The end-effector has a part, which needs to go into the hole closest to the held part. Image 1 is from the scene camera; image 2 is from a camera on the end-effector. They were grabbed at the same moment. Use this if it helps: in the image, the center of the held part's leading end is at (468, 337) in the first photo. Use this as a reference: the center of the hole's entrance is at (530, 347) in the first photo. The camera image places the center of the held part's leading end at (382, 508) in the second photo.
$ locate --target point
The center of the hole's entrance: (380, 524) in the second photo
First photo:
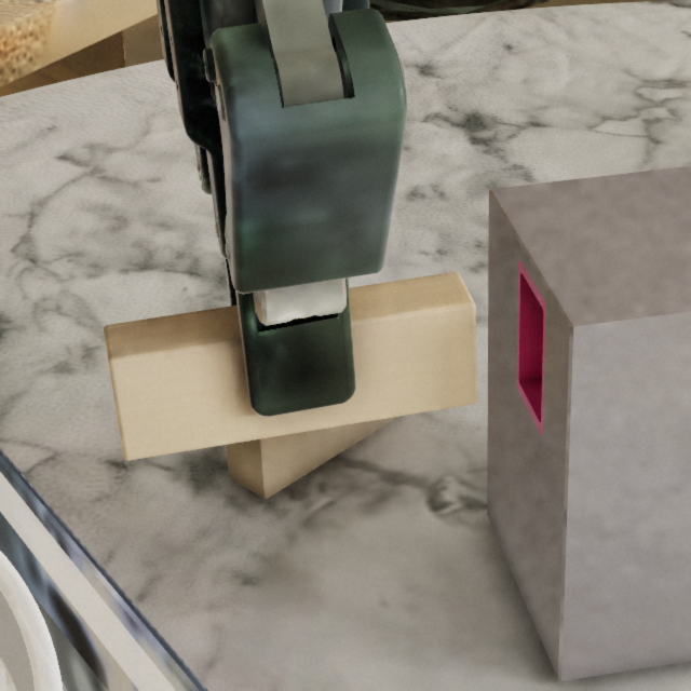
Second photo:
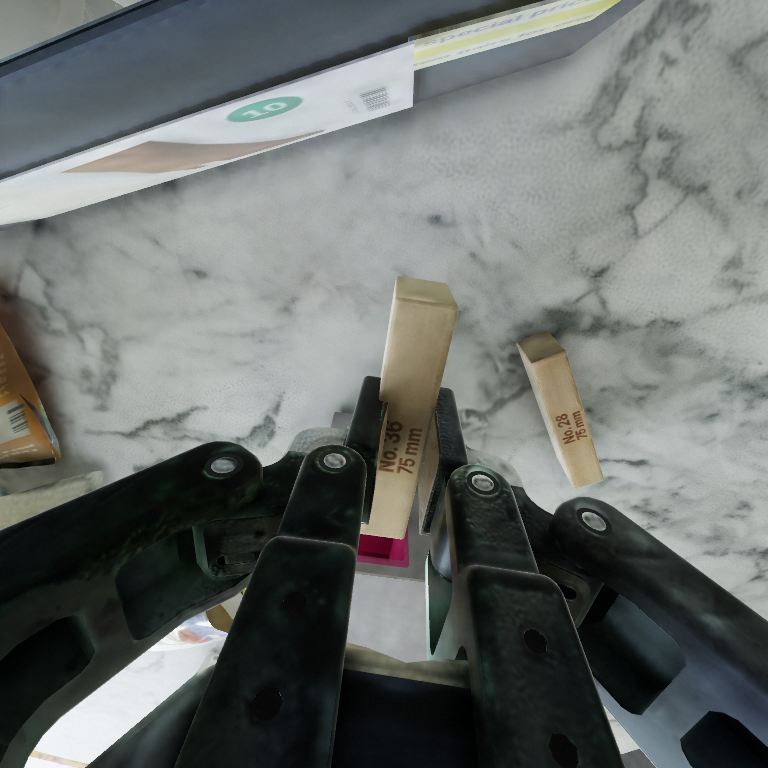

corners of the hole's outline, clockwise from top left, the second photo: (359, 493), (403, 499), (404, 561), (352, 554)
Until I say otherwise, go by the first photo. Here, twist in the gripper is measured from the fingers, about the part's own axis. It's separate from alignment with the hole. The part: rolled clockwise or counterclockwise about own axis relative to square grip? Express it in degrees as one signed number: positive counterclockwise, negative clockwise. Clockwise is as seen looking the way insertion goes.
1
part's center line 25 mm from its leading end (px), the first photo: (352, 355)
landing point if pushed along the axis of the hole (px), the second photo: (376, 535)
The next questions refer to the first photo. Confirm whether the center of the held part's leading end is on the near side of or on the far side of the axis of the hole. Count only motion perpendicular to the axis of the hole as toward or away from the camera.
near side
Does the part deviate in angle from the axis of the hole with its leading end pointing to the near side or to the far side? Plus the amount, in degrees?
0 degrees
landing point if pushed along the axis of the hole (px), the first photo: (532, 329)
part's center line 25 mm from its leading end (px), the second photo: (393, 448)
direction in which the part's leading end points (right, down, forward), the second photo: [-0.14, 0.88, 0.45]
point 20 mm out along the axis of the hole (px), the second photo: (388, 484)
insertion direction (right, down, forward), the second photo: [-0.15, 0.87, 0.48]
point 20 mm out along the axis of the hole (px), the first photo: (439, 359)
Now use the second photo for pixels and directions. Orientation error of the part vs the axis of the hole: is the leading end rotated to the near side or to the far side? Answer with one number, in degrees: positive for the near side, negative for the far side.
1
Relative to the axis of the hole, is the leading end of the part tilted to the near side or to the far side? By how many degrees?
1 degree to the near side
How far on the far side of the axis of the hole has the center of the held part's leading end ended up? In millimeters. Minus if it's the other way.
-5
